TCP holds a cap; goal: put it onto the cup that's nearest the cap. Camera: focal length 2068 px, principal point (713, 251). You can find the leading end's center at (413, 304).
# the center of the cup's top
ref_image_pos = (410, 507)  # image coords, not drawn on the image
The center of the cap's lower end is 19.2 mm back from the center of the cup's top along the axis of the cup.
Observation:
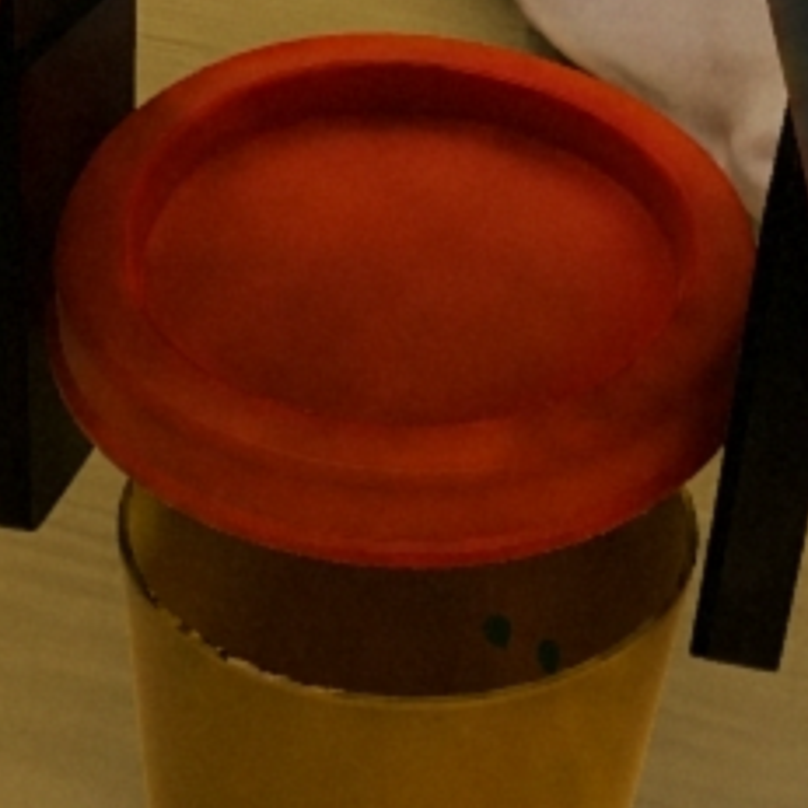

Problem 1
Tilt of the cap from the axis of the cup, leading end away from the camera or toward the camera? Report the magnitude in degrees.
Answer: away, 9°

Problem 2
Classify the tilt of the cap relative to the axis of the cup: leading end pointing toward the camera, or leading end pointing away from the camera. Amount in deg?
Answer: away, 9°

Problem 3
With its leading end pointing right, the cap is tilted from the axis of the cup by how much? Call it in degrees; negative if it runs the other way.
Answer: 1

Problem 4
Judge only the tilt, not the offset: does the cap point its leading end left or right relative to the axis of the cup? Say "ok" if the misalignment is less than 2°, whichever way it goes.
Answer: ok

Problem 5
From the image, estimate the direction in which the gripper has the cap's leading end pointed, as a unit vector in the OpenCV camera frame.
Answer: [-0.08, 0.76, 0.64]

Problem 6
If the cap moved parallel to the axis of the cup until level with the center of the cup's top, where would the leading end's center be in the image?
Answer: (409, 510)
